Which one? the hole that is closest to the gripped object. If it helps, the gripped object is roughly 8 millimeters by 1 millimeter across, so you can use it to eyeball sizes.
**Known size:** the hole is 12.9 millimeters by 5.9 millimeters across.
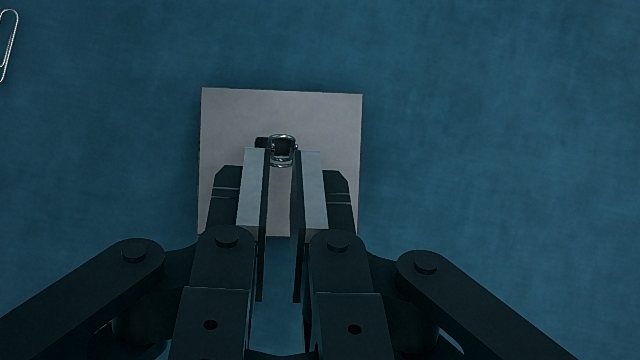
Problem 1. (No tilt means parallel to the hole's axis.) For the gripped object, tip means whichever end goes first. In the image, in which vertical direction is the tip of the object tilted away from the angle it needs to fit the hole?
Down
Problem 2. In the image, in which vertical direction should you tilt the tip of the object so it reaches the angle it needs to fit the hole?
Up
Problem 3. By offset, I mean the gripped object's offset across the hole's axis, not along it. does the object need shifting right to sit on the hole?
no
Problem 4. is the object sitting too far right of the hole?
yes
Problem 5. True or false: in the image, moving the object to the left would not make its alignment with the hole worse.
True
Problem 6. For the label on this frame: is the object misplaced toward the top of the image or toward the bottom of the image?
Bottom
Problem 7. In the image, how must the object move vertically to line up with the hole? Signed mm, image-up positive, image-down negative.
+5.5 mm
